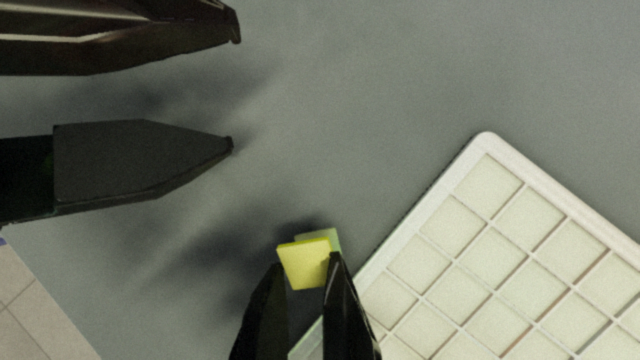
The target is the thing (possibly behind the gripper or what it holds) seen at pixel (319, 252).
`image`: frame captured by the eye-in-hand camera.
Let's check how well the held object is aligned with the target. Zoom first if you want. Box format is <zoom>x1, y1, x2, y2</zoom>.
<zoom>220, 190, 360, 330</zoom>
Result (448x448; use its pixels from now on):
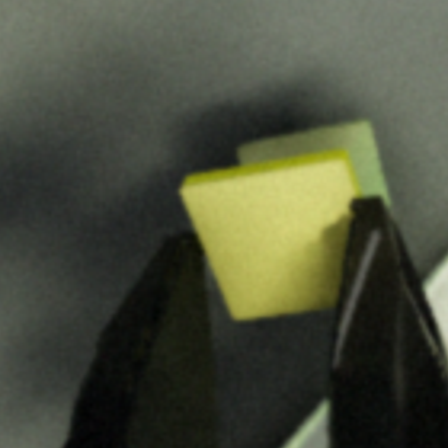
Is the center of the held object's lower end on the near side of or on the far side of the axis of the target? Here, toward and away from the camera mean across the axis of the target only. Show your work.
Leading end at (289, 231), target at (317, 200)
Gap along the axis ≈ 31.9 mm
Pushed straight on, it lands at (310, 167)
Its miss has a component of 29.3 px to the near side
Scale that way ≈ 4.98 px/mm
Offset = 29.3 / 4.98 = 5.9 mm
Answer: Near side
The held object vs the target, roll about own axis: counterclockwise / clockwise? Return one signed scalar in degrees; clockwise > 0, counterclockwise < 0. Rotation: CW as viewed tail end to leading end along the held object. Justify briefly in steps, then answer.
Across its leading end, its midline runs from (211, 243) to (370, 218)
Matched to the target, that would run from (211, 242) to (370, 220)
So it's rolled about 1° counterclockwise
Answer: -1
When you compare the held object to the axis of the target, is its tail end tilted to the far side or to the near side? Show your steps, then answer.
Leading end at (289, 231)
10 mm back along its center line: (277, 275)
If it were straight, that would be at (280, 257)
The difference has a component of 19.3 px to the far side
At about 6.48 px/mm, that's 19.3 / 6.48 = 3.0 mm
Its tail end leans asin(3.0 / 10) = 17° that way, so its leading end points to the near side
Answer: Far side
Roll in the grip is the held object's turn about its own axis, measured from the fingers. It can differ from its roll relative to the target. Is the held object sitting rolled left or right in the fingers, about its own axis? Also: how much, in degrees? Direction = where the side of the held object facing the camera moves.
0°
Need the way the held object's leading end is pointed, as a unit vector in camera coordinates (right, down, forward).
[0.14, -0.38, 0.91]
